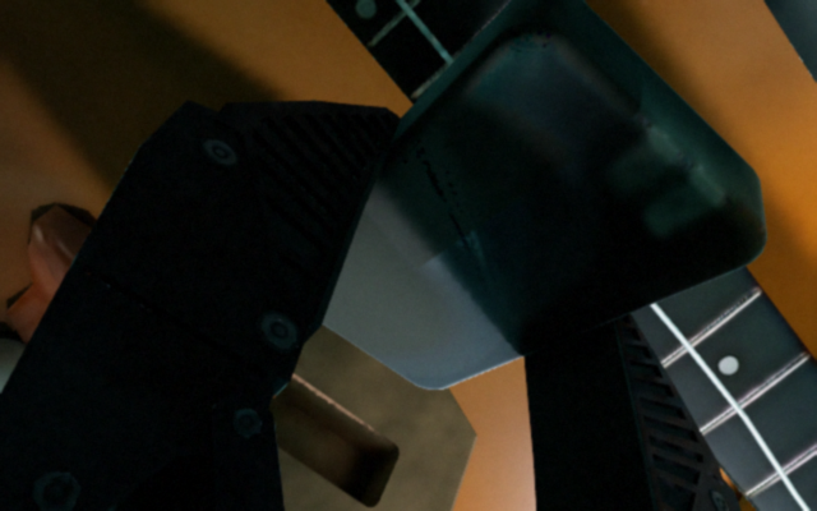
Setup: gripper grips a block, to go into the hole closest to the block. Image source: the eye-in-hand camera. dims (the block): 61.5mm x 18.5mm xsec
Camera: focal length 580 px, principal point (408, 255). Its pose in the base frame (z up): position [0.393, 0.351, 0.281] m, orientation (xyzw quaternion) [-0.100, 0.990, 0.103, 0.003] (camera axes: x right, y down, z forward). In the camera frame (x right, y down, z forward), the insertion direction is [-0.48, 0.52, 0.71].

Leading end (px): (359, 319)
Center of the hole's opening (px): (305, 421)
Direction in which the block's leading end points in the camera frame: [-0.55, 0.41, 0.73]
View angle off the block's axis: 36 deg
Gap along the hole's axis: 35.9 mm
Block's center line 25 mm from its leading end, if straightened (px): (398, 277)
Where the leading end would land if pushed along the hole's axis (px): (315, 366)

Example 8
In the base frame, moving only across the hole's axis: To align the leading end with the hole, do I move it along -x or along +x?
-x

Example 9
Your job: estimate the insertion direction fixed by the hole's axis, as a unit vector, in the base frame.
[0.35, 0.74, -0.57]

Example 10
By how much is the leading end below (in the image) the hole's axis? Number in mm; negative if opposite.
-19.3

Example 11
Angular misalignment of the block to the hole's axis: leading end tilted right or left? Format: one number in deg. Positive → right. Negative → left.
-5

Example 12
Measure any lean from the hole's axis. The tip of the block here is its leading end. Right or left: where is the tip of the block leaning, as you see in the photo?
left

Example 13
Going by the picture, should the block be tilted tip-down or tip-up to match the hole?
tip-down

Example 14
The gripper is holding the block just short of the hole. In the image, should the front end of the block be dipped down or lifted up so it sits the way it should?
down

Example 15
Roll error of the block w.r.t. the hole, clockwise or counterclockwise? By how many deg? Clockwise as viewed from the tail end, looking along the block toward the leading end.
7 deg counterclockwise

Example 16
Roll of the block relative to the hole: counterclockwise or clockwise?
Counterclockwise
